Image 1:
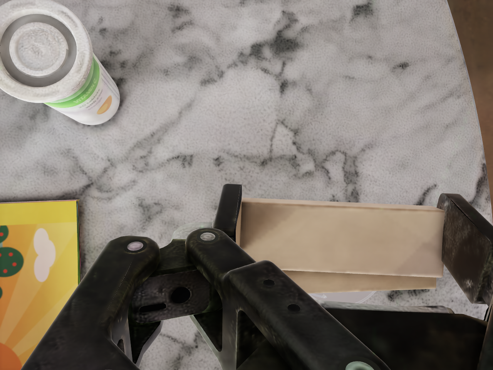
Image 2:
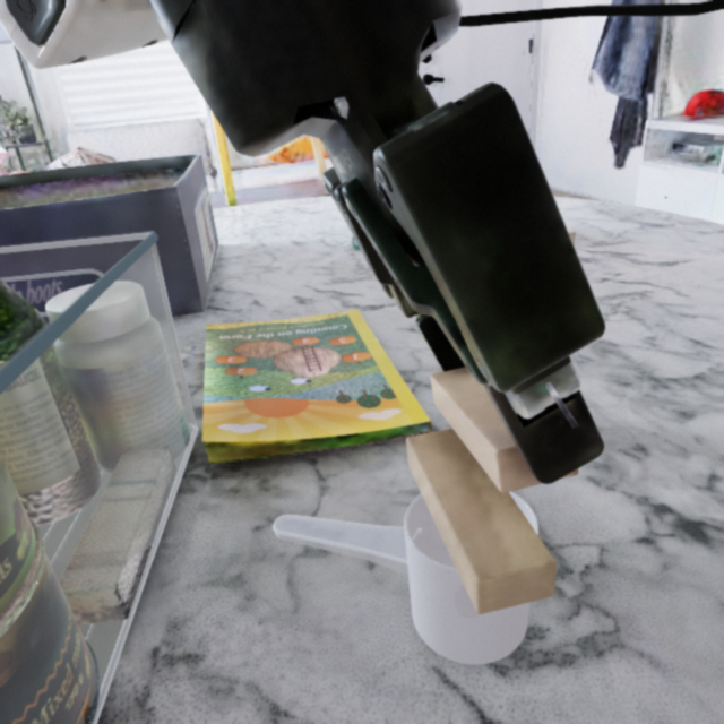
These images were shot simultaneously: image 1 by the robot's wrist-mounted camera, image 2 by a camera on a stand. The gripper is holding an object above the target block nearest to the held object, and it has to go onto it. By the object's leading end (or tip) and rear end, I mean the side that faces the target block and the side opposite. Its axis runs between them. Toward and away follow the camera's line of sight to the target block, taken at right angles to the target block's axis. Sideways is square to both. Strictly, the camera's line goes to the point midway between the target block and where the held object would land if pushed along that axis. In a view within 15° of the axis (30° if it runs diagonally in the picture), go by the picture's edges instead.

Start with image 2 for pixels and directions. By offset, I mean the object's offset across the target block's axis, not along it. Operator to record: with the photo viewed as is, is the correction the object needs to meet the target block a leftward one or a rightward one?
Leftward

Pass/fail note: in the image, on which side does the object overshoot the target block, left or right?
Right

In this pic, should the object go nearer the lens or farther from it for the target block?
Nearer

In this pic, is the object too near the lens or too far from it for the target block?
Too far

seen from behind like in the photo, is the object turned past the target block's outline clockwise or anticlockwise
clockwise

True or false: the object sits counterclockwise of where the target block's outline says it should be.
False.

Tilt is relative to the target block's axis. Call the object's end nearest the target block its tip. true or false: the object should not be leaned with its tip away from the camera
false

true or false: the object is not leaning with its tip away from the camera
true

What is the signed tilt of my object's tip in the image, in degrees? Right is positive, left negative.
8°

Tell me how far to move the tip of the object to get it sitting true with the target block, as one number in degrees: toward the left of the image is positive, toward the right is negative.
8°
